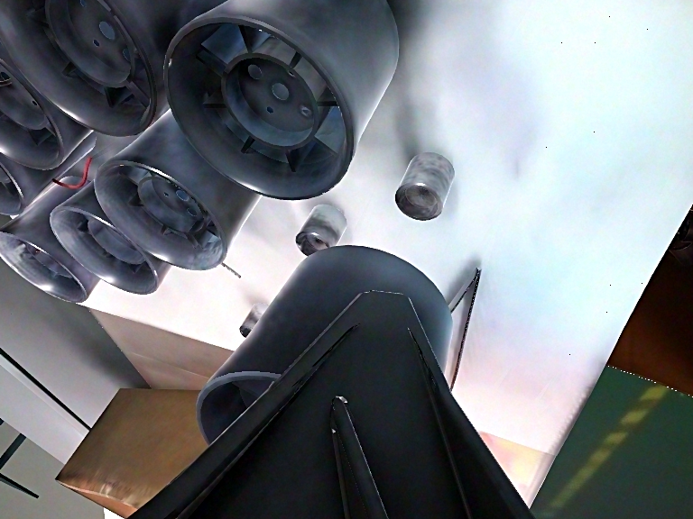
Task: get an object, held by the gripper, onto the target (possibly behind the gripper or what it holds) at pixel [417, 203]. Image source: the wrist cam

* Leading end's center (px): (367, 315)
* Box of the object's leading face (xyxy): [289, 244, 453, 374]
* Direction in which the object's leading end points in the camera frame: [0.32, -0.58, 0.75]
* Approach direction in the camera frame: [0.36, -0.71, 0.61]
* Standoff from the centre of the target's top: 0.0494 m
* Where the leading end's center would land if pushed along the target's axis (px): (411, 210)
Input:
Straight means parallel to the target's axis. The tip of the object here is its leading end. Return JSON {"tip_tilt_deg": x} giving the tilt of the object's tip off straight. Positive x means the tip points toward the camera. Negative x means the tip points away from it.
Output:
{"tip_tilt_deg": -11.1}
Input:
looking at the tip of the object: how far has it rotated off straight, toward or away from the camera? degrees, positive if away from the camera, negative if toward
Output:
+11.1°
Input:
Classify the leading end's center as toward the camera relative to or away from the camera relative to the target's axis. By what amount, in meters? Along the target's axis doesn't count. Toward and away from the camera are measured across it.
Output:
Away, 0.0047 m
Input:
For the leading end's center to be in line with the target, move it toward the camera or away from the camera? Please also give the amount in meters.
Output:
Toward, 0.0047 m
